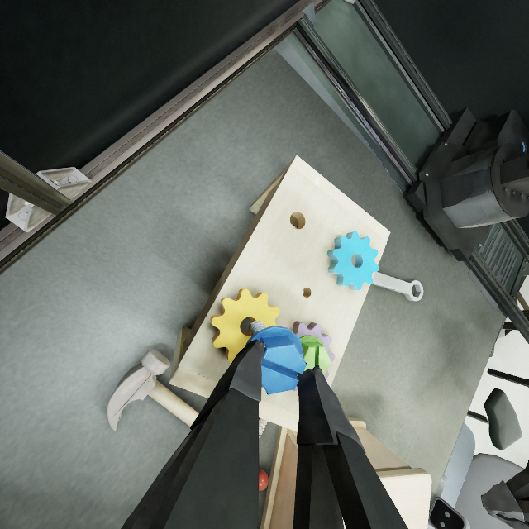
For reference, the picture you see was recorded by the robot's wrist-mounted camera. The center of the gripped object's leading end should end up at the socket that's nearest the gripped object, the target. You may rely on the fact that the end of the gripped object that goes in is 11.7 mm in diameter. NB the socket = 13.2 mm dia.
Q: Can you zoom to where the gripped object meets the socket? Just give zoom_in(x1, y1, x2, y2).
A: zoom_in(220, 280, 320, 380)
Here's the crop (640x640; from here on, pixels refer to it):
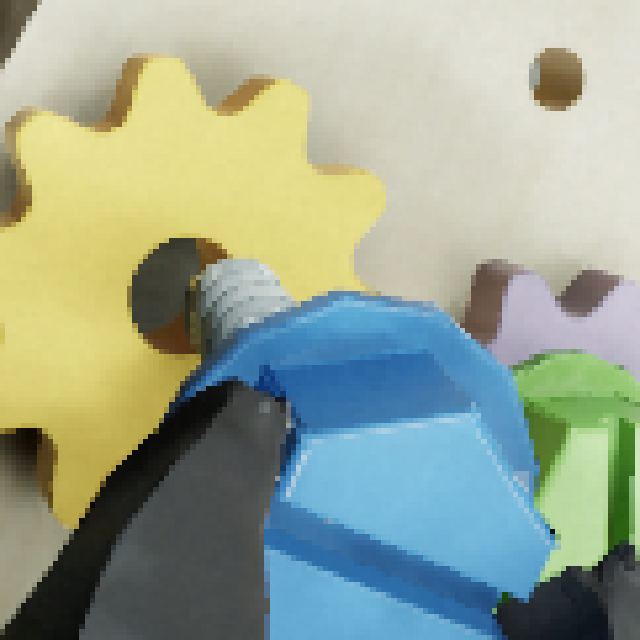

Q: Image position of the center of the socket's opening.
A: (185, 295)

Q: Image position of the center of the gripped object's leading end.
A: (229, 304)

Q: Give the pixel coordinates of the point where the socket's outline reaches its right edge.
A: (241, 291)

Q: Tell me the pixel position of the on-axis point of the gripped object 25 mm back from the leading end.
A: (284, 396)

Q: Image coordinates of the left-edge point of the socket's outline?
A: (128, 300)

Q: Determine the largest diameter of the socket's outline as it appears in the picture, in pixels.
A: 122

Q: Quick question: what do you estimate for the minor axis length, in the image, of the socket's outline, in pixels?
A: 110

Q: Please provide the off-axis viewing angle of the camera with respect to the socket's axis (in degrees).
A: 20

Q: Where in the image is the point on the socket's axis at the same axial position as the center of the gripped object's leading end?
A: (189, 298)

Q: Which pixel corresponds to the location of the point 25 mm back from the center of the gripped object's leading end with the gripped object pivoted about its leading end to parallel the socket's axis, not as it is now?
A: (309, 357)

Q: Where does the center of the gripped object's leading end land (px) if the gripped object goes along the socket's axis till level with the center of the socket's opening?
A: (225, 301)

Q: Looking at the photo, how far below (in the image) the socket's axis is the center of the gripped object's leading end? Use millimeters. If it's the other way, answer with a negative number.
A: 1.0

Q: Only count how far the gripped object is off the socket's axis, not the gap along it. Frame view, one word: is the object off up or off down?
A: down

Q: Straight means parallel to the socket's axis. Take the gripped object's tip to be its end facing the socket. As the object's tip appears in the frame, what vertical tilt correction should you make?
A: Tip tilted down

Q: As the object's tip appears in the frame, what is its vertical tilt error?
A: Tip tilted up

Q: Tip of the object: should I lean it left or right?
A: Left.

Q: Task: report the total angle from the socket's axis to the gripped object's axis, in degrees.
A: 10
